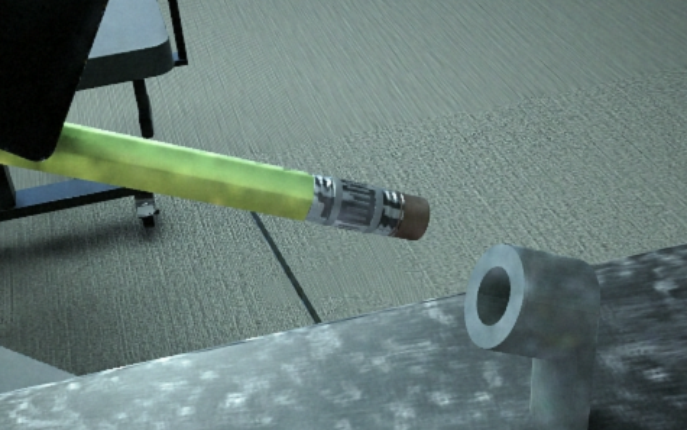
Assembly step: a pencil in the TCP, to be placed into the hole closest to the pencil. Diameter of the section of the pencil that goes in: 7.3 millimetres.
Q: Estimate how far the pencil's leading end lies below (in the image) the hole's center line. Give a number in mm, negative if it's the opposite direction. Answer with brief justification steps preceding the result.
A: Leading end at (421, 219), hole at (493, 296)
Gap along the axis ≈ 15.5 mm
Pushed straight in, it lands at (505, 238)
Its miss has a component of 59.3 px up in the image
Scale that way ≈ 6.25 px/mm
Offset = 59.3 / 6.25 = 9.5 mm
=> -9.5
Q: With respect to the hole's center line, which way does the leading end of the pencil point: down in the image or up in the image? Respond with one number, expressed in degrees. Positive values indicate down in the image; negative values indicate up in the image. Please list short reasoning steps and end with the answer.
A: Leading end at (421, 219)
50 mm back along its center line: (100, 156)
If it were straight, that would be at (102, 149)
The difference has a component of 6.3 px down in the image
At about 7.35 px/mm, that's 6.3 / 7.35 = 0.9 mm
Its tail end leans asin(0.9 / 50) = 1° that way, so its leading end points up in the image
=> -1
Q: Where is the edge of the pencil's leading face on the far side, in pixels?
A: (411, 218)
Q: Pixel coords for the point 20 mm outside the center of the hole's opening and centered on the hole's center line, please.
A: (383, 274)
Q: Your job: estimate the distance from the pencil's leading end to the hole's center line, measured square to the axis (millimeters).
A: 9.5
